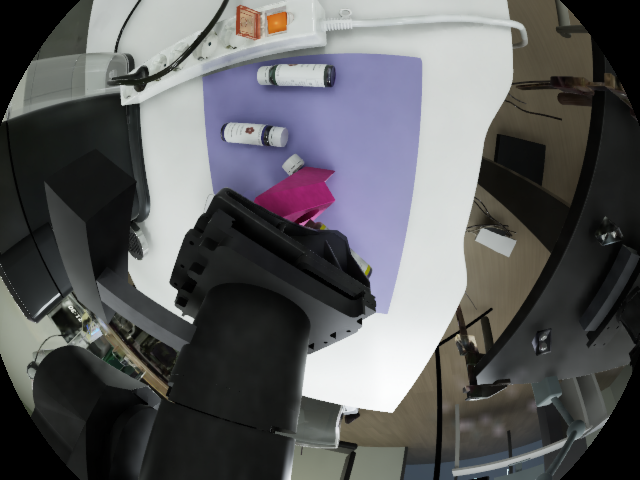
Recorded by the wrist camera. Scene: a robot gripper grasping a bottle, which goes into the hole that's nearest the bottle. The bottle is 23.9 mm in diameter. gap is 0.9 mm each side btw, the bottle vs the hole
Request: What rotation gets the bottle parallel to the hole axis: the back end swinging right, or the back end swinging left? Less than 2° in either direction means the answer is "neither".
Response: left
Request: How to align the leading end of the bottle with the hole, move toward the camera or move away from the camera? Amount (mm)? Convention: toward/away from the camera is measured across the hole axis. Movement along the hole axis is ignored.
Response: Unclear from this view: probably between 6 mm toward and 10 mm away. A closer look or another angle would help.
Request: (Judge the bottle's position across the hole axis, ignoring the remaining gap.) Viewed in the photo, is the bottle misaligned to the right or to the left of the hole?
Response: Left
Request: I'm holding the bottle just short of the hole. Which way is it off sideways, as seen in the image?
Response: Left.
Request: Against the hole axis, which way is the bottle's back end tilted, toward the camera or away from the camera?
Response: away
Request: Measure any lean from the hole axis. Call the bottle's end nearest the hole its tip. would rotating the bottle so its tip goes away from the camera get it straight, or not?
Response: yes
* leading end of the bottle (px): (304, 225)
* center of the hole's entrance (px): (306, 217)
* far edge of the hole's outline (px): (307, 219)
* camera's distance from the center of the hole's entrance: 20.4 cm
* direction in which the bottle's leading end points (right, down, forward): [-0.75, -0.66, -0.11]
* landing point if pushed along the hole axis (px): (300, 218)
